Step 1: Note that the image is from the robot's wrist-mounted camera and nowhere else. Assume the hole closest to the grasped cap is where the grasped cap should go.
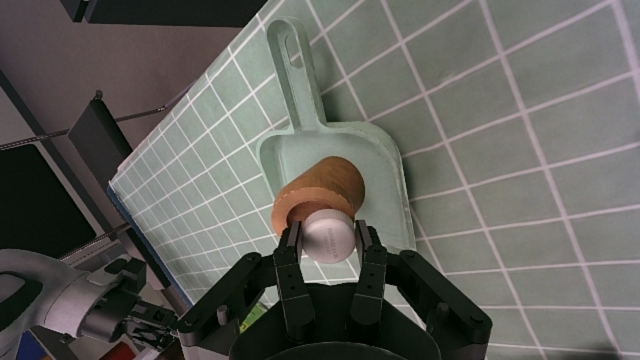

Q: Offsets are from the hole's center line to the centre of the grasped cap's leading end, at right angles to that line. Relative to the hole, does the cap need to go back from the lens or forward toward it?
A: Forward toward the lens, 4.2 mm.

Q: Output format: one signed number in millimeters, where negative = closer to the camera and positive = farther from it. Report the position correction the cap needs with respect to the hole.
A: -4.2

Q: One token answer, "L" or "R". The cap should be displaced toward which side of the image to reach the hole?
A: L

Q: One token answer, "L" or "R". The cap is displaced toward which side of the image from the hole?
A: R

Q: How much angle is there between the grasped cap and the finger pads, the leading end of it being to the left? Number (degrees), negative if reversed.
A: 0

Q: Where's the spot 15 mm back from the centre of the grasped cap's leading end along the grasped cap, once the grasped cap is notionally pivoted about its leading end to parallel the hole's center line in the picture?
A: (329, 245)

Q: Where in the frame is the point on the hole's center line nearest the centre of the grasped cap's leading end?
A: (312, 227)

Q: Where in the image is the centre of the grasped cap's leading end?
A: (328, 231)

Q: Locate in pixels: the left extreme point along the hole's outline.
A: (286, 222)

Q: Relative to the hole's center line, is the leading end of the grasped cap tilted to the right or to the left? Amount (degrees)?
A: 0 degrees

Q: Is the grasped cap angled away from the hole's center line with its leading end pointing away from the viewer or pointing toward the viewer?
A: Away

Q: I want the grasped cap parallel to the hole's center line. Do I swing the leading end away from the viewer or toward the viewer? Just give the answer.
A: Toward

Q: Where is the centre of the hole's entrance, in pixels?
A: (312, 221)

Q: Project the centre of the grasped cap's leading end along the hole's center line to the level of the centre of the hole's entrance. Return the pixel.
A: (328, 225)

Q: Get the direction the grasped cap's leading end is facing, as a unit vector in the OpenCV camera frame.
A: [0.00, -0.42, 0.91]

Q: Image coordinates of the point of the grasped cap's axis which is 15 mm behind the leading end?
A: (328, 243)

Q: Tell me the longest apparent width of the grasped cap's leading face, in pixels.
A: 52 px

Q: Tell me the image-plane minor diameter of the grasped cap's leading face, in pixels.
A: 43 px
